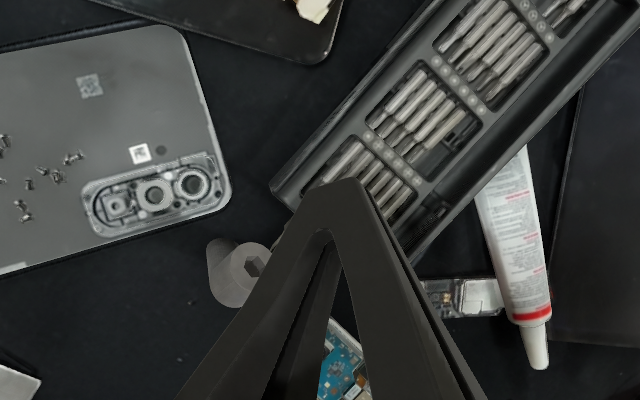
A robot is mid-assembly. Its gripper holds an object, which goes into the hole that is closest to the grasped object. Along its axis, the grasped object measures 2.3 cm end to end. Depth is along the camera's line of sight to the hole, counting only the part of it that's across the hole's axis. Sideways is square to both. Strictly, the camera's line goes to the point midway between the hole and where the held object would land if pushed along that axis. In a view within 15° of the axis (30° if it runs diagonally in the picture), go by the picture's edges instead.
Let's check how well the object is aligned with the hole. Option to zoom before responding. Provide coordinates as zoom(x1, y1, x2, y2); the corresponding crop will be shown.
zoom(200, 190, 300, 290)
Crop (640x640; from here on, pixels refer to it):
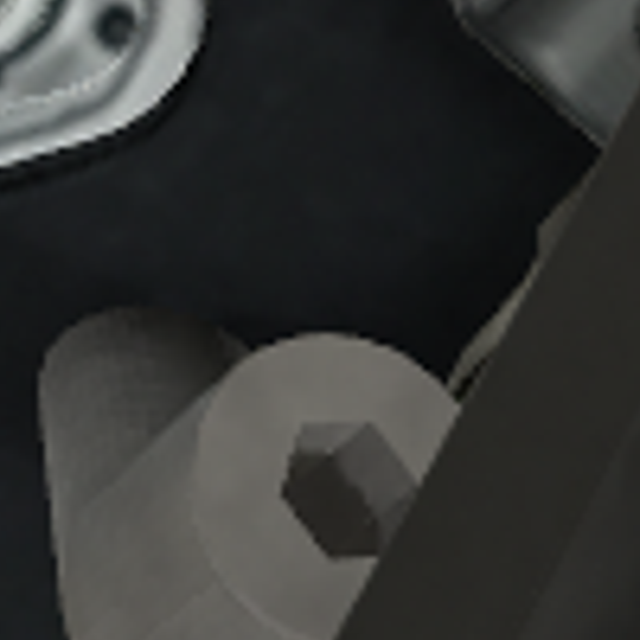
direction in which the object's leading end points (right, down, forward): [-0.58, 0.63, 0.52]
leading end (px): (459, 393)
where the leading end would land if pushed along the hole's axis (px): (289, 528)
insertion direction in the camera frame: [-0.52, 0.43, 0.74]
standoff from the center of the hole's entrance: 18 mm
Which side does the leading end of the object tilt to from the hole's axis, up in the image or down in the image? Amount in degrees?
Can't tell exactly from this view: probably between 6° up and 24° down. A closer look or another angle would help.
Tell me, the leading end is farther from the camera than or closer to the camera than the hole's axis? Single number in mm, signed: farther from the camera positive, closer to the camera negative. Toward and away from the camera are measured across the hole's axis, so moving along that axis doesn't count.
-4
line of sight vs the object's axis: 51°
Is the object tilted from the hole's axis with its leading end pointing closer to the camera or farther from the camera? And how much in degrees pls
Hard to tell from this view: somewhere between 40° closer and 11° closer. I'd look again from closer, or from another side.
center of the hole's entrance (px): (350, 489)
